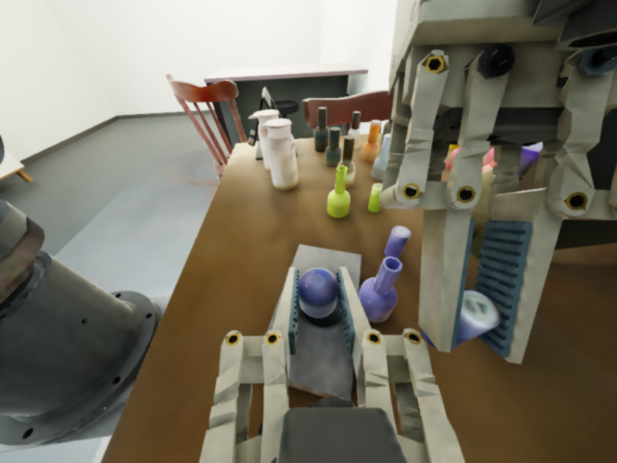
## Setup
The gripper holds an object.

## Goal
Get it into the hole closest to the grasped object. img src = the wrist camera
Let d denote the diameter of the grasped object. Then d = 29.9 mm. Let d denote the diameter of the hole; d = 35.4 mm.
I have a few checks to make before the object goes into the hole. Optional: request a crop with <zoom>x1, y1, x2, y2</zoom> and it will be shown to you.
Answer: <zoom>270, 240, 390, 360</zoom>
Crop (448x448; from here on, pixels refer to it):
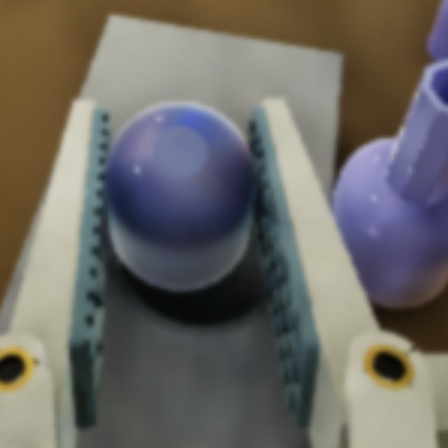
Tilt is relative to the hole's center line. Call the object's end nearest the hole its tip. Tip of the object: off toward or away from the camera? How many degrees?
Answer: Away, 4°
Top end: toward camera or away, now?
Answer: toward
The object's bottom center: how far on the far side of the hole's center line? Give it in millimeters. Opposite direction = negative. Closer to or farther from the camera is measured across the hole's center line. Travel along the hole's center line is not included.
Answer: 3
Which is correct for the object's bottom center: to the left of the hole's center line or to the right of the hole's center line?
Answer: Left
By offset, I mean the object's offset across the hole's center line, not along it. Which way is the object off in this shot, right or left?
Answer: It's off to the left.
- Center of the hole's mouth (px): (198, 238)
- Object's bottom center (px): (179, 221)
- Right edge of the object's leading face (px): (248, 225)
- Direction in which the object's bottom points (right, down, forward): [0.03, 0.66, 0.75]
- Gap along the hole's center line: 1 mm
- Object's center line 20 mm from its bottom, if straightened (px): (180, 174)
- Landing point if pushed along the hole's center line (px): (179, 223)
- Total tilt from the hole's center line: 4 degrees
